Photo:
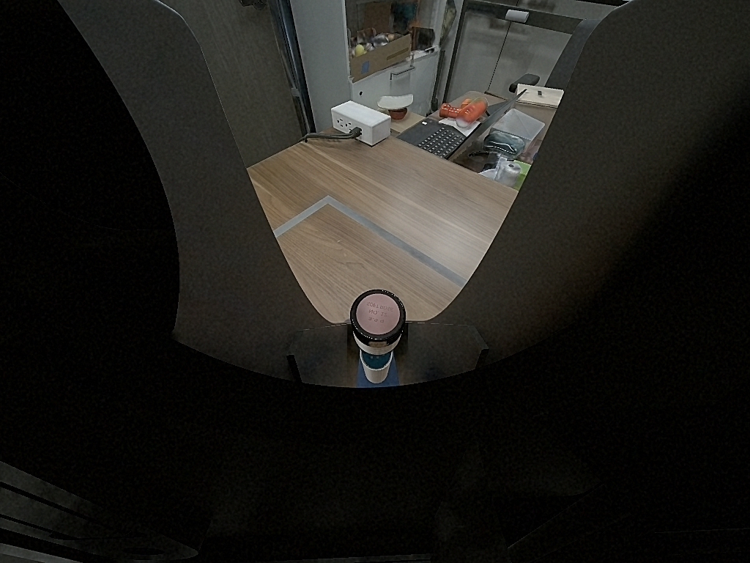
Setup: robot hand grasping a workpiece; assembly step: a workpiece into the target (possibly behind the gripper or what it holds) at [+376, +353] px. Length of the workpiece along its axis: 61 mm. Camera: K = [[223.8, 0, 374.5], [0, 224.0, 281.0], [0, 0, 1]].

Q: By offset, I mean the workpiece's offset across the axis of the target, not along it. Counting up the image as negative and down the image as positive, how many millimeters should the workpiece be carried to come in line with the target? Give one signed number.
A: -2 mm
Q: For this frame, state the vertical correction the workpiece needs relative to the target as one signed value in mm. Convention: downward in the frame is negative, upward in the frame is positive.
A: +2 mm
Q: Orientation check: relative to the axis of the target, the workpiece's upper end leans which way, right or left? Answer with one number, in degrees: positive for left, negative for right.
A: -1
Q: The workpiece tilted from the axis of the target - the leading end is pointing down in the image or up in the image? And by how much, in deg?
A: up, 2 degrees
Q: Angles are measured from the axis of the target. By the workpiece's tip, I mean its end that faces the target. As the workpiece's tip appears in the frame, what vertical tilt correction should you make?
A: Tip tilted down
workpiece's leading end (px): (376, 353)
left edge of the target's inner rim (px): (360, 353)
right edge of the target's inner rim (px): (391, 353)
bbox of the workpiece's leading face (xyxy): [362, 339, 390, 368]
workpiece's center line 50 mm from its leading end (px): (377, 323)
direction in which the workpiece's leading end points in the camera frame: [0.00, 0.50, 0.87]
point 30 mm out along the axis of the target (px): (376, 337)
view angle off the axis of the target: 14 degrees
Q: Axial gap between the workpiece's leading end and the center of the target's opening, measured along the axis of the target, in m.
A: Can't tell exactly when looking along the axis: roughly 0.002 to 0.016 m. A look from the side would help.
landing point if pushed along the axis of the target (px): (376, 356)
